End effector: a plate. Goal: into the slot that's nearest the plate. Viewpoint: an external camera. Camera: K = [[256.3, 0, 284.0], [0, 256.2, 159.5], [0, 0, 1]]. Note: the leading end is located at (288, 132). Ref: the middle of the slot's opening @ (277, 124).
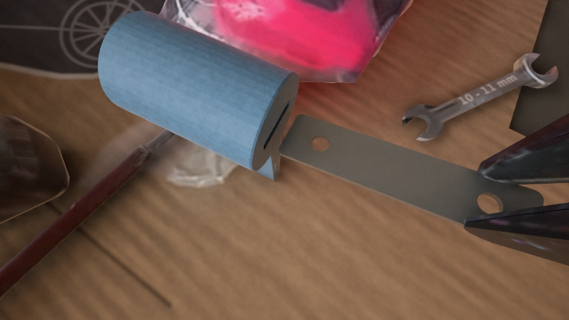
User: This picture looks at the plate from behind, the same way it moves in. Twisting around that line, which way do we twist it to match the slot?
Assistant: Counterclockwise.
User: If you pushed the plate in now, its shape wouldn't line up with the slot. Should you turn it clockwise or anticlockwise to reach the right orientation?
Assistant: Turn it anticlockwise.
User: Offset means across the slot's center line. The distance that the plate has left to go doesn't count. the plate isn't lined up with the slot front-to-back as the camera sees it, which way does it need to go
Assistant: forward, toward the camera
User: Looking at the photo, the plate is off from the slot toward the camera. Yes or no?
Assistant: No
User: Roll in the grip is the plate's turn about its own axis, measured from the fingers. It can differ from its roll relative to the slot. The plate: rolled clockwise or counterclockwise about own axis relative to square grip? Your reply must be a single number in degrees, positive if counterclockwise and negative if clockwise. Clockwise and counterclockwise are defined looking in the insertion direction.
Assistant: -1
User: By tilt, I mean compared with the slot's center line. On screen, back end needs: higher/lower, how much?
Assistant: Lower, 4°
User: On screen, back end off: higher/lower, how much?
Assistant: Higher, 4°
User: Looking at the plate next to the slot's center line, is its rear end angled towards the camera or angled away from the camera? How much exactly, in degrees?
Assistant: Towards, 10°
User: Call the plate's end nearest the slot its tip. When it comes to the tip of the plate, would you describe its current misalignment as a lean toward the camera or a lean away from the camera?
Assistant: Away
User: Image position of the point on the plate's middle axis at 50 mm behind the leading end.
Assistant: (458, 193)
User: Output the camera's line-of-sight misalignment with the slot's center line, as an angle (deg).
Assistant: 78°
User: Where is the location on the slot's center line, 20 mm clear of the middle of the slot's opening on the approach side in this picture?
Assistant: (336, 151)
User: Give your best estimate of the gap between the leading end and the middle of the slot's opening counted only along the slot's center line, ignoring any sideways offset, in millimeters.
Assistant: 4.0 mm
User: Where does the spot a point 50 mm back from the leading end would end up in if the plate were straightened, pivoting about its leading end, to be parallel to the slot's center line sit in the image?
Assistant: (440, 201)
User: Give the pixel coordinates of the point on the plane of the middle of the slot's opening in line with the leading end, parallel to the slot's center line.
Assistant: (277, 127)
